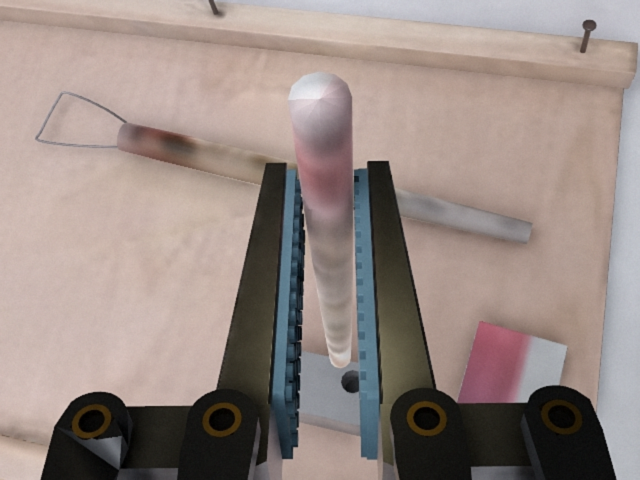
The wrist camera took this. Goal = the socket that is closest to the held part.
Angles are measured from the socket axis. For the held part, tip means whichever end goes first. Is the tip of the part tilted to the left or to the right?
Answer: The tip is tilted to the left.

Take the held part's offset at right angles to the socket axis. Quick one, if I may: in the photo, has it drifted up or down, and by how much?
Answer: Up, 2.1 mm

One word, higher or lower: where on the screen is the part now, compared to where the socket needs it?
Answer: higher

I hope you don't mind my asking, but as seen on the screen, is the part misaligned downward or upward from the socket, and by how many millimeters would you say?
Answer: Upward, 2.1 mm

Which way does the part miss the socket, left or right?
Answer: left

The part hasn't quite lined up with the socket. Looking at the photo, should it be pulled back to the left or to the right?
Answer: It should be pulled back to the right.

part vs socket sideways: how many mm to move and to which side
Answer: 2.4 mm, right
